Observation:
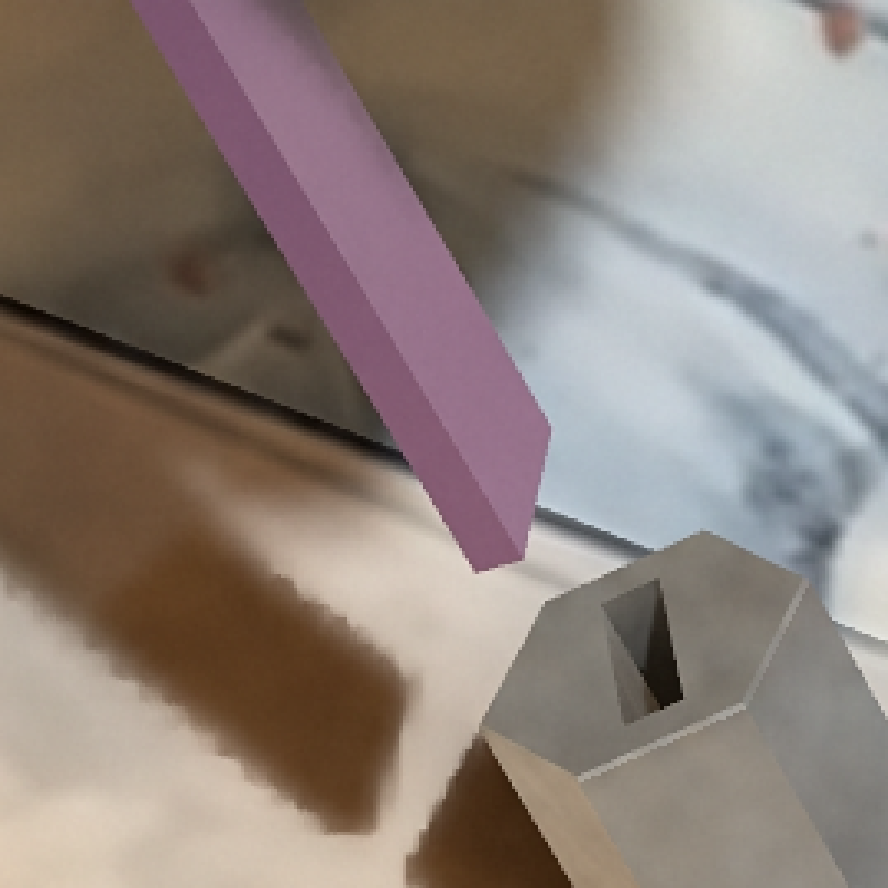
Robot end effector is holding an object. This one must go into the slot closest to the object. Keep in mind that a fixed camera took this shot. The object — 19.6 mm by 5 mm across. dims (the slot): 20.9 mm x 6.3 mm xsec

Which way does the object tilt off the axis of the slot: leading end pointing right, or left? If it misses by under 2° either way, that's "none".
none
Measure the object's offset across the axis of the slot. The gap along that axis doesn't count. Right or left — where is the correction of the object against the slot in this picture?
Right
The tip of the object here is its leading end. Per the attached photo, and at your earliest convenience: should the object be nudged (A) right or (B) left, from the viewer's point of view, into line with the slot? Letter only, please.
A
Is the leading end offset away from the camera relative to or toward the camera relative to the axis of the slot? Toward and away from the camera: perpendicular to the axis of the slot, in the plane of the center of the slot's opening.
toward
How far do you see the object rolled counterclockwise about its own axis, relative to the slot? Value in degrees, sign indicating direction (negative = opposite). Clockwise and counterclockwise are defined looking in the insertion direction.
-15
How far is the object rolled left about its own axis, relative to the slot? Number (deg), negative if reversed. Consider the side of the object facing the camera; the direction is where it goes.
15
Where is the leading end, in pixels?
(514, 500)
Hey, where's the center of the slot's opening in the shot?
(641, 651)
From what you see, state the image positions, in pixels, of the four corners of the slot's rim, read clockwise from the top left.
(600, 604), (658, 577), (684, 699), (623, 726)
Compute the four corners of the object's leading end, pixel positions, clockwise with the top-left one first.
(505, 442), (552, 428), (523, 559), (475, 574)
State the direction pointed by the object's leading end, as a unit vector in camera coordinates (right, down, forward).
[0.44, 0.73, 0.52]
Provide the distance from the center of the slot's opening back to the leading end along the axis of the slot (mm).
26 mm
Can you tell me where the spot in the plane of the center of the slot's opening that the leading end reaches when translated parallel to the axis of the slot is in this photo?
(633, 704)
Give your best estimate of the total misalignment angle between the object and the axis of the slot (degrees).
0°
